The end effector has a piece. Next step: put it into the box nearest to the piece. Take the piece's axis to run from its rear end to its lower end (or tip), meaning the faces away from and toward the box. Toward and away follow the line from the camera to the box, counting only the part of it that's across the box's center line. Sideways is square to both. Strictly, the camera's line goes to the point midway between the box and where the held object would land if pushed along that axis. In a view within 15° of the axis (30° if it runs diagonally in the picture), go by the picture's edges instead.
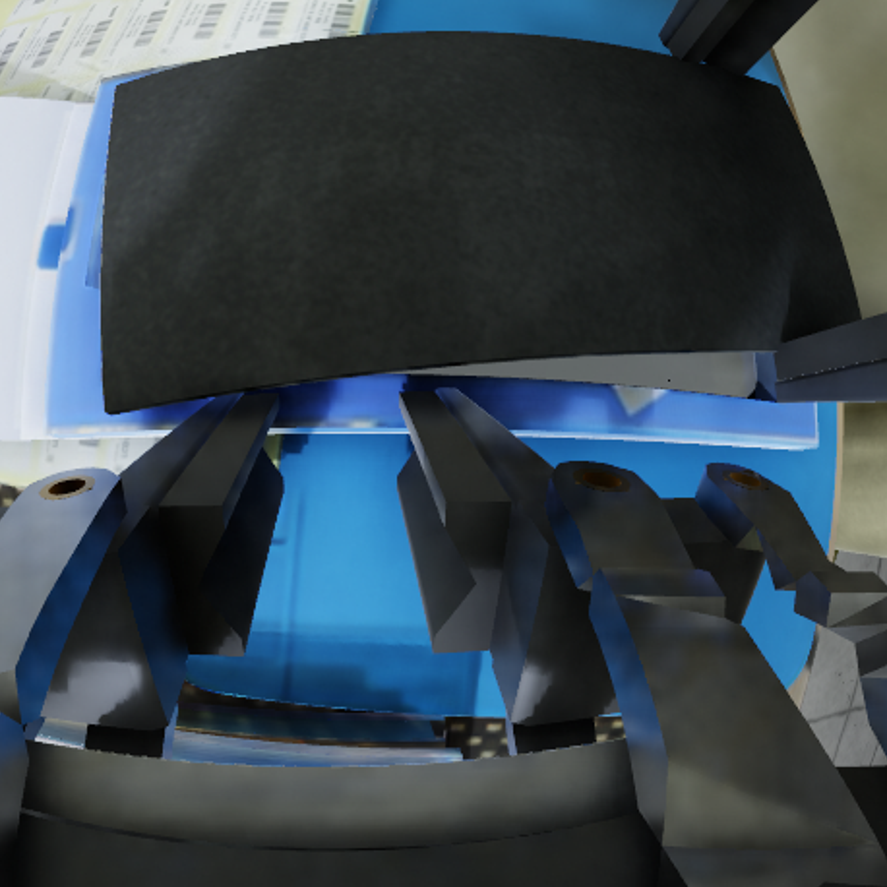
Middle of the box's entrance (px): (487, 212)
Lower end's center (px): (535, 168)
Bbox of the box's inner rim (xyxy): [88, 80, 786, 401]
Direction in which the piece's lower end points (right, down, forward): [0.01, -0.04, 1.00]
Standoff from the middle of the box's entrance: 22.1 mm
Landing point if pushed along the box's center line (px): (505, 217)
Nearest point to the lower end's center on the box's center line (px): (514, 162)
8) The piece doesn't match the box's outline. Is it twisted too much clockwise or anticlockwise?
anticlockwise
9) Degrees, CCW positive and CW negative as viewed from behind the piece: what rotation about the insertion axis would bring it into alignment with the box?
-7°
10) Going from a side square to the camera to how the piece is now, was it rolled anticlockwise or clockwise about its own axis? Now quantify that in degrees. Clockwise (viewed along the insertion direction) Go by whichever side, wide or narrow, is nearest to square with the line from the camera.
Anticlockwise, 34°
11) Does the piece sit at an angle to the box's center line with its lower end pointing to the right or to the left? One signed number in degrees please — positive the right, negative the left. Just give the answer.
2
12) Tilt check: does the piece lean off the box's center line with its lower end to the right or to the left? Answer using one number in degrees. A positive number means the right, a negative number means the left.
2
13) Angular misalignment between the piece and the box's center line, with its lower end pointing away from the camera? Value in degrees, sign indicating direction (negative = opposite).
2
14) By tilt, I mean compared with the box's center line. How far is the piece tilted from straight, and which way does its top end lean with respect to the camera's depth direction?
2 degrees, top end toward the camera
